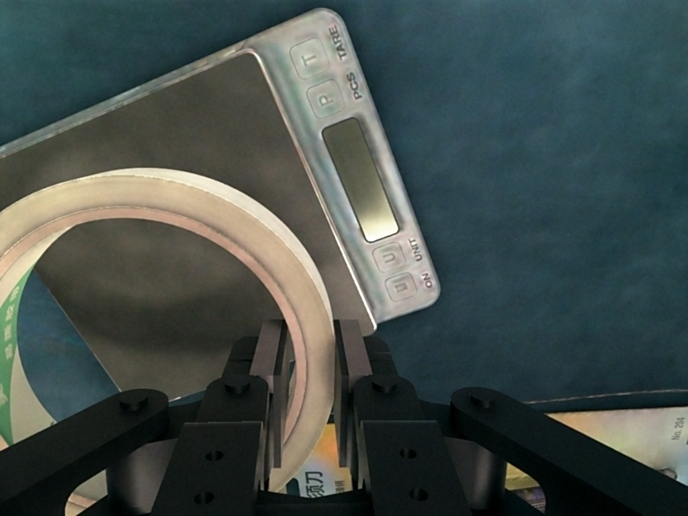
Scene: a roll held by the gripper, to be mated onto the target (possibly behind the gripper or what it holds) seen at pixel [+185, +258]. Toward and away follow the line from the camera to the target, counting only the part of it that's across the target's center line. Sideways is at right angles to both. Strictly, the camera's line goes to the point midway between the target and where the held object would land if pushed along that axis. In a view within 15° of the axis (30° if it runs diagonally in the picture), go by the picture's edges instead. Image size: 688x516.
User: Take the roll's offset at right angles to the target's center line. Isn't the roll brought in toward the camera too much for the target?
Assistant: No
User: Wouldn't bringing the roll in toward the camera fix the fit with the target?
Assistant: Yes
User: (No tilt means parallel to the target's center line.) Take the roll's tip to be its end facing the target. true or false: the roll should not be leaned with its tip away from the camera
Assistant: true
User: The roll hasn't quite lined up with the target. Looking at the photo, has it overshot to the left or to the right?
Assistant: It has overshot to the right.
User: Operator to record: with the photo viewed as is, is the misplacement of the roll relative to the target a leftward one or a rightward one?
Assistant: Rightward
